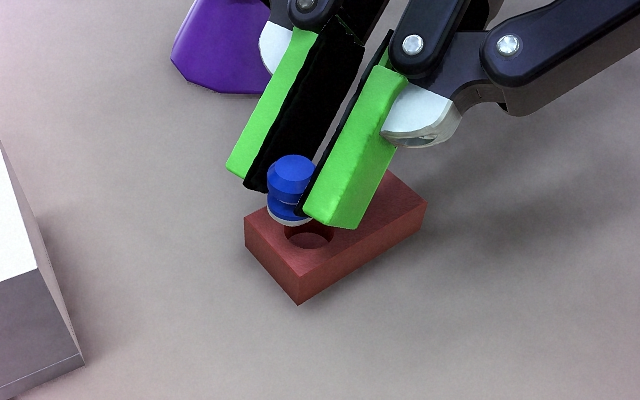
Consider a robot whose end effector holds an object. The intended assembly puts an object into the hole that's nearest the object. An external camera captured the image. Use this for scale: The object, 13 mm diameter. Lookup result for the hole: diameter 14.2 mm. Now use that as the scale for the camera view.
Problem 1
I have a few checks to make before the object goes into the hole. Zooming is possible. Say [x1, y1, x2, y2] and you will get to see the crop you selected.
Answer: [210, 140, 380, 310]
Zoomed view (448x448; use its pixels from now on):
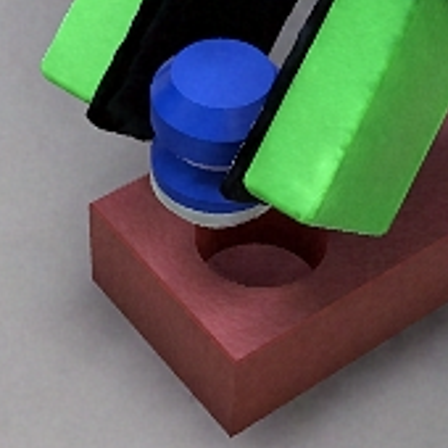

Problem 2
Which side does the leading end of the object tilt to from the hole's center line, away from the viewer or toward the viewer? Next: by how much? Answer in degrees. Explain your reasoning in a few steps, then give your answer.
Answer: Leading end at [216, 192]
10 mm back along its center line: [220, 119]
If it were straight, that would be at [219, 119]
The difference has a component of 0.2 px away from the viewer
At about 7.47 px/mm, that's 0.2 / 7.47 = 0.0 mm
Its top leans asin(0.0 / 10) = 0° that way
Final answer: 0°

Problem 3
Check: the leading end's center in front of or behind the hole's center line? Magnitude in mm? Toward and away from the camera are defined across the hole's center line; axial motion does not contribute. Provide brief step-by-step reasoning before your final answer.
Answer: Leading end at [216, 192], hole at [261, 235]
Gap along the axis ≈ 10.7 mm
Pushed straight in, it lands at [213, 262]
Its miss has a component of 29.2 px toward the viewer
Scale that way ≈ 7.26 px/mm
Offset = 29.2 / 7.26 = 4.0 mm
Final answer: 4.0 mm in front

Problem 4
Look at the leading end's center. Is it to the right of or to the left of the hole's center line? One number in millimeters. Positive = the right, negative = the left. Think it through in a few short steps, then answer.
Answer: Leading end at [216, 192], hole at [261, 235]
Gap along the axis ≈ 10.7 mm
Pushed straight in, it lands at [213, 262]
Its miss has a component of 46.1 px to the left
Scale that way ≈ 9.54 px/mm
Offset = 46.1 / 9.54 = 4.8 mm
Final answer: -4.8
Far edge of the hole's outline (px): [263, 186]
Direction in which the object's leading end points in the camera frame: [-0.07, 0.70, 0.71]
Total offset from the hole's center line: 6.3 mm
